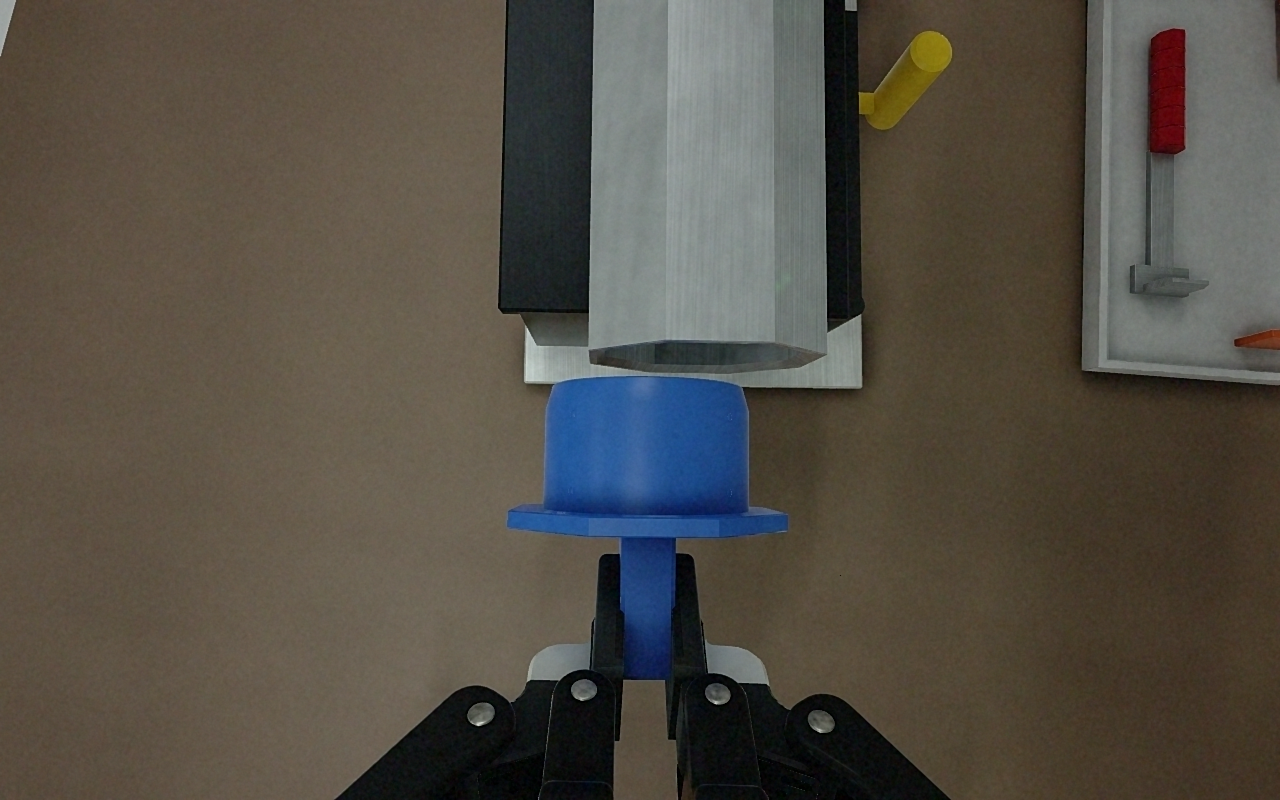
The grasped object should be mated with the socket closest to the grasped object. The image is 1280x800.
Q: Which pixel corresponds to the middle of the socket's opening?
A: (702, 359)
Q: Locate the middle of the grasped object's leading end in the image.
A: (647, 387)
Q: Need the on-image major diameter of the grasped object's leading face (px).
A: 192 px
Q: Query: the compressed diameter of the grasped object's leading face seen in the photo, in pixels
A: 21 px
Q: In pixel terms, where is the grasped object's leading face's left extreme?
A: (552, 386)
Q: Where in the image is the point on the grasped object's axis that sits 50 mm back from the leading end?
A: (644, 598)
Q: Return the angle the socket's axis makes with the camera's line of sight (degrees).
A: 82°
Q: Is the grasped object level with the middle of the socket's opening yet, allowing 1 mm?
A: No
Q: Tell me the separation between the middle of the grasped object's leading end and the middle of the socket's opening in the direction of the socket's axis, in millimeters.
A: 8.4 mm
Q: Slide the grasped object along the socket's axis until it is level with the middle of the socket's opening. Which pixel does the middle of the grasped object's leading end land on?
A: (647, 353)
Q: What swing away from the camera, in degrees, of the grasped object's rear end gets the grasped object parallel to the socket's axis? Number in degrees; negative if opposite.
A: 1
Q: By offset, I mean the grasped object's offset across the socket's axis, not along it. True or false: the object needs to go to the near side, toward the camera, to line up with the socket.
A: False
